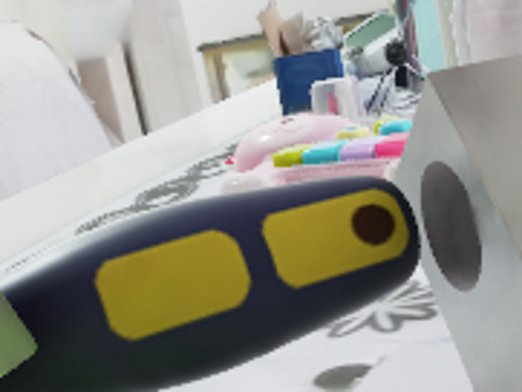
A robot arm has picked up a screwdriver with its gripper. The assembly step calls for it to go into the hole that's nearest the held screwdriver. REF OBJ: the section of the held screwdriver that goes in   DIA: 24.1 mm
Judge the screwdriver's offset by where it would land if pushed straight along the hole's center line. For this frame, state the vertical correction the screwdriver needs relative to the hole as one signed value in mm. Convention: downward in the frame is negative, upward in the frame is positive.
-2.4 mm
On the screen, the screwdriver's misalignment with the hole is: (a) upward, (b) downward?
(a) upward
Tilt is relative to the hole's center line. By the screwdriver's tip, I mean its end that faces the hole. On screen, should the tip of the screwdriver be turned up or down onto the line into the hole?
down
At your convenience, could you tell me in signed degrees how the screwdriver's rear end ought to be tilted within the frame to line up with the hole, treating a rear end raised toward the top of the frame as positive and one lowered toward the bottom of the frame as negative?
+2.4°
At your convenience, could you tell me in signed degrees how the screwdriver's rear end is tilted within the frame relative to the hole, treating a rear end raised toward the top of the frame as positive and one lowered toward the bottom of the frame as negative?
-2.4°
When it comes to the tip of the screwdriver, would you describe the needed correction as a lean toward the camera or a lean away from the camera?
Toward
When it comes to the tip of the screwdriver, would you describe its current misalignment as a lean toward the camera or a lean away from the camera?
Away
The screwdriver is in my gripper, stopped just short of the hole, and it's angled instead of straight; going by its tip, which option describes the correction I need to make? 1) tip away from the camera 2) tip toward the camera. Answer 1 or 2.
2
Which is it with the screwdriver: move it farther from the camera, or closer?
Move it closer to the camera, 4.7 mm.
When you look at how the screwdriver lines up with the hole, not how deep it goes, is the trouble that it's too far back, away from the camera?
Yes
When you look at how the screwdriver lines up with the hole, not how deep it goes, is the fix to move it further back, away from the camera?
No
